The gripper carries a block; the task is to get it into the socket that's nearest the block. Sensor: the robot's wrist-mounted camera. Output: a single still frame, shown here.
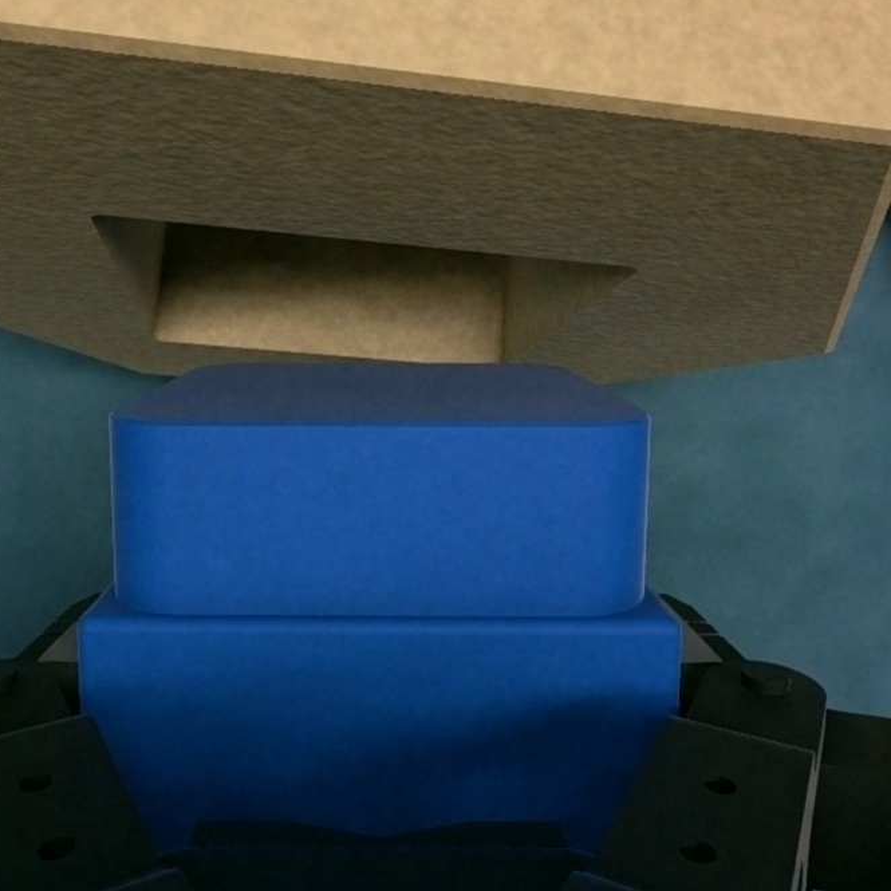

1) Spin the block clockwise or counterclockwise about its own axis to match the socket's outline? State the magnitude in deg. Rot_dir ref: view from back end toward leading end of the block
Clockwise, 8°

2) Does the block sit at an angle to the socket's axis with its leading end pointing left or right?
Left

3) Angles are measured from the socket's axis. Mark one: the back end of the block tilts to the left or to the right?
right

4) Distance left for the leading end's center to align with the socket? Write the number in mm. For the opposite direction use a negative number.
5

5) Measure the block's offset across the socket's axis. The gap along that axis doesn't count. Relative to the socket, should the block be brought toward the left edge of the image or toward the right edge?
It should be brought toward the left edge.

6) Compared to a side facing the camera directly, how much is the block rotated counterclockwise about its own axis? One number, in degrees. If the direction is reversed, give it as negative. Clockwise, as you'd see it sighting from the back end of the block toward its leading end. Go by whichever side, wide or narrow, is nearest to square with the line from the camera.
0

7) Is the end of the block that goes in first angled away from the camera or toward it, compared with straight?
toward

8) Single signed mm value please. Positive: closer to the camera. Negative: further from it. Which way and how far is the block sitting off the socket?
14
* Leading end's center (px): [380, 385]
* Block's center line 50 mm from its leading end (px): [379, 736]
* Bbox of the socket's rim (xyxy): [88, 213, 641, 368]
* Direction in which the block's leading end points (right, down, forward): [0.00, -0.99, -0.12]
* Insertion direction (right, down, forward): [0.06, -0.98, 0.19]
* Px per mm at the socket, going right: 6.5
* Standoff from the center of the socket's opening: 14 mm
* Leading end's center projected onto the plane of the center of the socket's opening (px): [385, 286]
